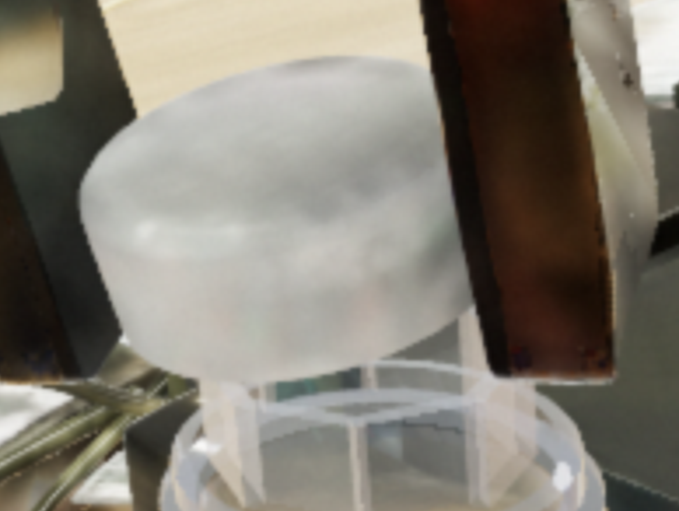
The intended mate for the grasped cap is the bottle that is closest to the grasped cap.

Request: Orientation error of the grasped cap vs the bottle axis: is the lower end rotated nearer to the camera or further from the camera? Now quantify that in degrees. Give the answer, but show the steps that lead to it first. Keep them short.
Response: If it were straight, the grasped cap would be seen about 66° from end-on
It's seen about 62° from end-on
Its upper end leans 66 - 62 = 4° nearer to the camera, so its lower end points further from the camera
Answer: 4 deg further
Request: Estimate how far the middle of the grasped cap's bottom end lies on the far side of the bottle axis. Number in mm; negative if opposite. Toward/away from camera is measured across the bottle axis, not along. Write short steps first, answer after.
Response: Lower end at [307, 275], bottle at [360, 351]
Gap along the axis ≈ 4.8 mm
Pushed straight on, it lands at [312, 337]
Its miss has a component of 17.2 px further from the camera
Scale that way ≈ 6.38 px/mm
Offset = 17.2 / 6.38 = 2.7 mm
Answer: 2.7
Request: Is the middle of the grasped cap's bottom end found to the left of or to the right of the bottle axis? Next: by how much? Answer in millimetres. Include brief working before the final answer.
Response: Lower end at [307, 275], bottle at [360, 351]
Gap along the axis ≈ 4.8 mm
Pushed straight on, it lands at [312, 337]
Its miss has a component of 45.9 px to the left
Scale that way ≈ 15.13 px/mm
Offset = 45.9 / 15.13 = 3.0 mm
Answer: 3.0 mm left
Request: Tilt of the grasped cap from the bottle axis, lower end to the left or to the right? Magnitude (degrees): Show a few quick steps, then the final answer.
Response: Lower end at [307, 275]
10 mm back along its center line: [272, 149]
If it were straight, that would be at [295, 141]
The difference has a component of 23.2 px to the left
At about 15.43 px/mm, that's 23.2 / 15.43 = 1.5 mm
Its upper end leans asin(1.5 / 10) = 9° that way, so its lower end points to the right
Answer: 9 deg right
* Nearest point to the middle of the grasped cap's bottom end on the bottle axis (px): [355, 288]
